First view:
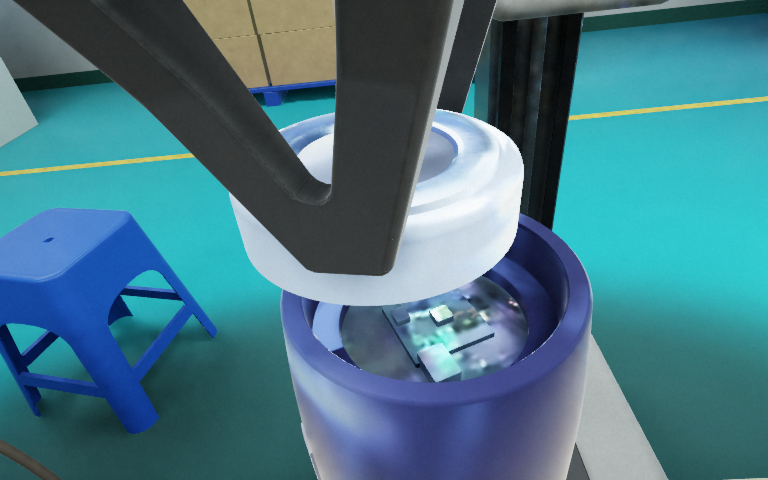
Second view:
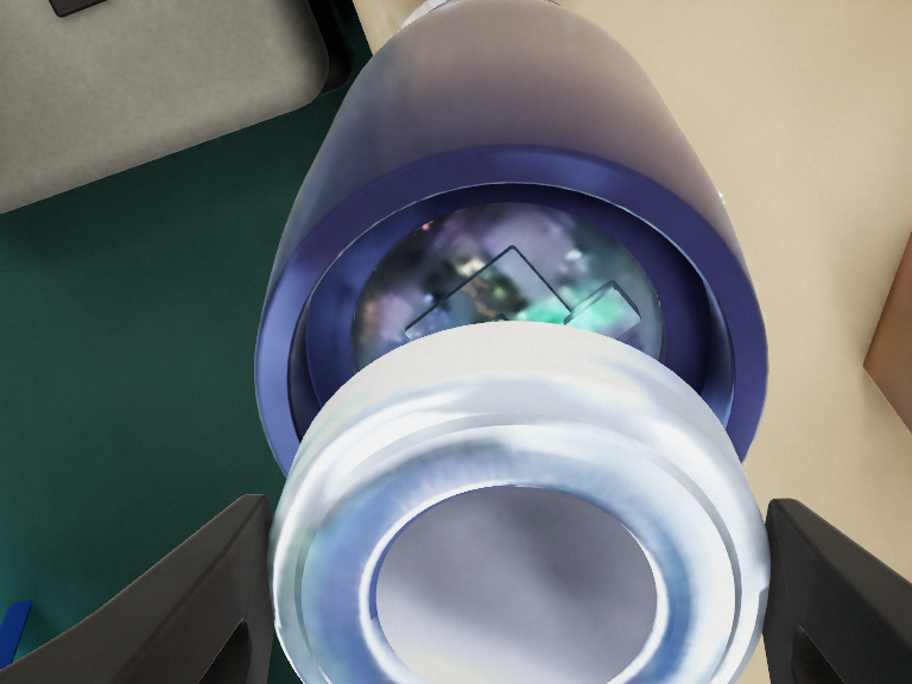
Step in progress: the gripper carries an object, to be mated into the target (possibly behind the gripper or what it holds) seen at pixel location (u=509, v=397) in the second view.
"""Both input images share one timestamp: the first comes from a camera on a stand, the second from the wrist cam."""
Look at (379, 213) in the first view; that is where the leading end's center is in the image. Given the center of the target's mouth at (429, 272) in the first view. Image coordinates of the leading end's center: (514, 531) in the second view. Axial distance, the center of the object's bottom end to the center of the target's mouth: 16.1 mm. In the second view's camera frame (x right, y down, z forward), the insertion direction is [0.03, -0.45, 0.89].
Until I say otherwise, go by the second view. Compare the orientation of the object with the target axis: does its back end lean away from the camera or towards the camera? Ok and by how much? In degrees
2° towards
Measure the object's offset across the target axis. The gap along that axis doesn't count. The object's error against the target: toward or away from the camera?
Away
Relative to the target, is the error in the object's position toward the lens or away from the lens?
Away from the lens
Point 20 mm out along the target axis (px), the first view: (426, 201)
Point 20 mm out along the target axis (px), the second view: (513, 478)
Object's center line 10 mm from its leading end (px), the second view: (515, 580)
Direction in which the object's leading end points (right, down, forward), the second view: [0.04, -0.42, 0.90]
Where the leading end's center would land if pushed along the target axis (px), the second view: (511, 461)
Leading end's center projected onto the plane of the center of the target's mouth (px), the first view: (386, 268)
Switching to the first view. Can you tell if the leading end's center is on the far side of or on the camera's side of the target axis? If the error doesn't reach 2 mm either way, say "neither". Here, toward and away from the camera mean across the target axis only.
Far side
